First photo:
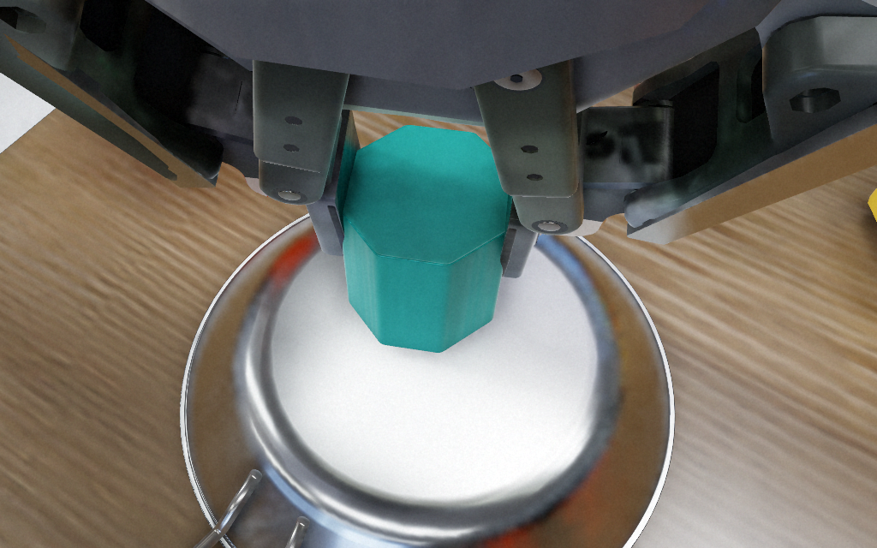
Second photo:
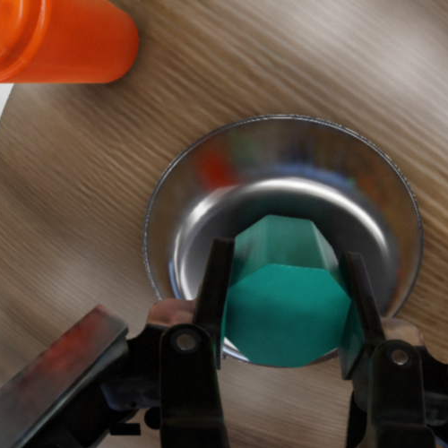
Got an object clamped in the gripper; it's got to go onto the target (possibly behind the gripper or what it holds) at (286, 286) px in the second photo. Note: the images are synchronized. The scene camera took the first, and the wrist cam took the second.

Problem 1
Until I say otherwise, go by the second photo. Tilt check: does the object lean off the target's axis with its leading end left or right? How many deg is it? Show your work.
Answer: Leading end at (281, 260)
30 mm back along its center line: (285, 302)
If it were straight, that would be at (284, 302)
The difference has a component of 1.4 px right
At about 3.22 px/mm, that's 1.4 / 3.22 = 0.4 mm
Its tail end leans asin(0.4 / 30) = 1° that way, so its leading end points left
Final answer: left, 1 deg

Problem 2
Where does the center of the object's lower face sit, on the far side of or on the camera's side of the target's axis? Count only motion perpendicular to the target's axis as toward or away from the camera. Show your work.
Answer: The second photo: leading end at (281, 260), target at (286, 286)
The first photo: leading end at (424, 286), target at (432, 338)
Let g be the gap along the axis, d the offset away from the second photo's camera, and s the offset to the right in the second photo
s ≈ -1.1 mm
In the second photo it looks -10.1 mm out along the axis: 0.51 g + 0.86 d + 0.01 s = -10.1
In the first photo it looks 13.2 mm out along the axis: 0.46 g - 0.88 d + 0.09 s = 13.2
Solving: g = 3.0 mm, d = -13.5 mm
Final answer: camera's side

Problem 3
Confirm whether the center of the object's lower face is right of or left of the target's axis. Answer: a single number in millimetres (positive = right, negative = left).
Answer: -1.1
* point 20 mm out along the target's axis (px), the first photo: (433, 298)
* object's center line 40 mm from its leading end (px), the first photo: (429, 191)
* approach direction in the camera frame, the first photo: [-0.03, 0.53, 0.85]
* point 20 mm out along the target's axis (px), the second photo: (288, 313)
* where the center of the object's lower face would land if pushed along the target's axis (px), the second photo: (281, 257)
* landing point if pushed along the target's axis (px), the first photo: (424, 292)
